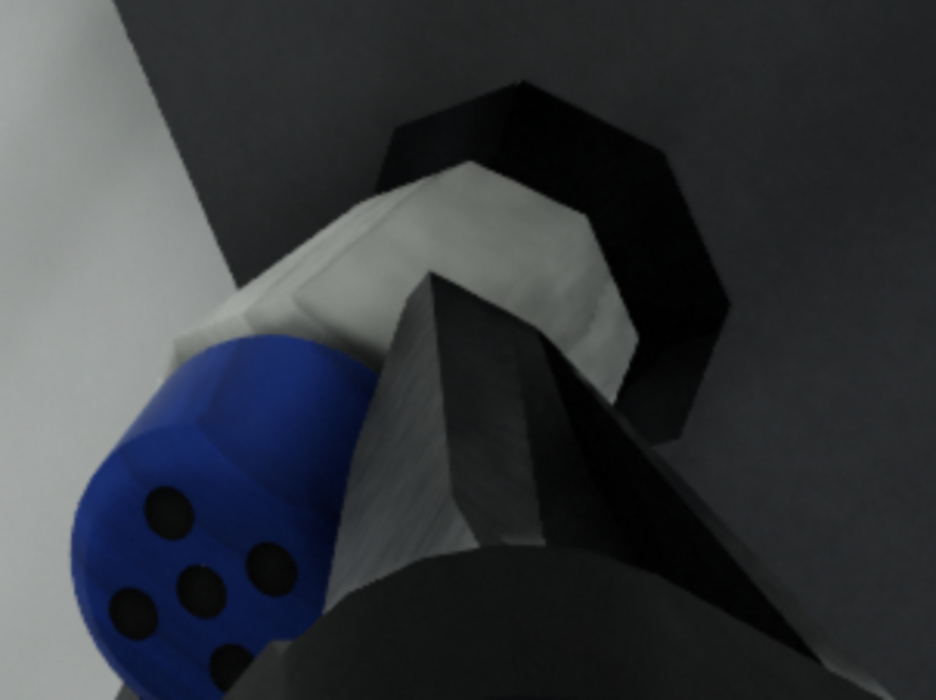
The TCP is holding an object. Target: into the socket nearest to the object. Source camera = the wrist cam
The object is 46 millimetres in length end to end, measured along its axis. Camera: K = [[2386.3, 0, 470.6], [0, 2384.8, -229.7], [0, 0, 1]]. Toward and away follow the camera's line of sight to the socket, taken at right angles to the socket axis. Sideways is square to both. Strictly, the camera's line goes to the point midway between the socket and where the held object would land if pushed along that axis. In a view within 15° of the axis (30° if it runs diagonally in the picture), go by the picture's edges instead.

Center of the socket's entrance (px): [534, 280]
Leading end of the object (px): [483, 318]
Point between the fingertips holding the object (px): [367, 473]
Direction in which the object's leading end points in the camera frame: [0.33, -0.10, 0.94]
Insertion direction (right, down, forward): [0.44, -0.17, 0.88]
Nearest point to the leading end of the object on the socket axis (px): [510, 300]
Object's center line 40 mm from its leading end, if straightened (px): [175, 580]
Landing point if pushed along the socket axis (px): [507, 298]

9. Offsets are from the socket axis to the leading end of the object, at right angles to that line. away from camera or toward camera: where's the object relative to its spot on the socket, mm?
away from camera, 2.8 mm

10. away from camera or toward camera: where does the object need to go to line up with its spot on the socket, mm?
toward camera, 2.8 mm

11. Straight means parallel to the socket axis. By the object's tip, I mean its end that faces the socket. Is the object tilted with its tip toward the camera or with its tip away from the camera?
It's tilted 8° with its tip away from the camera.

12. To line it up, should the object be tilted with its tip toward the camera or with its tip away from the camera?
Tilt it 8° with its tip toward the camera.
